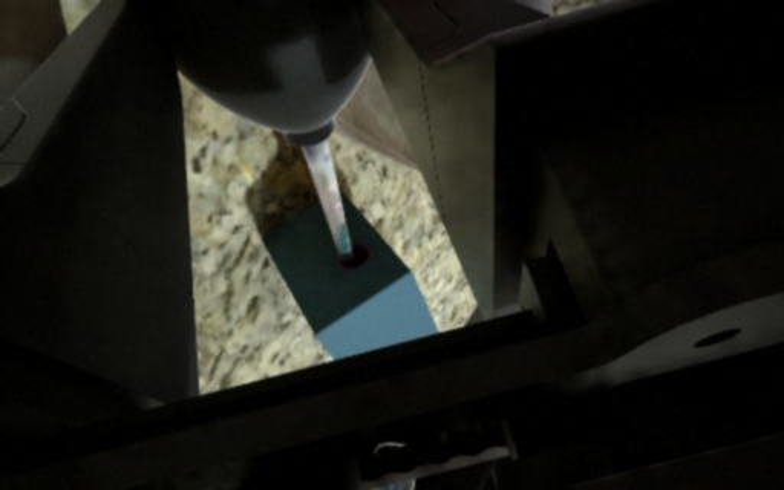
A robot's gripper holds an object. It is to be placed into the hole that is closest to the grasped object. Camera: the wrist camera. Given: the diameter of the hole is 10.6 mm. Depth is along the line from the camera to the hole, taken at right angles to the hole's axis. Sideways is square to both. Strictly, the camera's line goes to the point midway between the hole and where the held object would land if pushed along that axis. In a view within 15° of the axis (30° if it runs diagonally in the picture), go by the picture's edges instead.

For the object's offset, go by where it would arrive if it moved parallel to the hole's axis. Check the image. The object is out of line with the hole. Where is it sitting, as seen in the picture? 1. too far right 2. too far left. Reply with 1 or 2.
2
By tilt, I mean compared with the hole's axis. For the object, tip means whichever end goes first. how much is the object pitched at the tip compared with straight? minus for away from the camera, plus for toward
-5°
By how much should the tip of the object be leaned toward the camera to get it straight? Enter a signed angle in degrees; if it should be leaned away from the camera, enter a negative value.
5°
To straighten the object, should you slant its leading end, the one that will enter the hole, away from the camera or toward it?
toward
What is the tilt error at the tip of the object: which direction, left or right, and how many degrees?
Left, 9°
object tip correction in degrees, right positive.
9
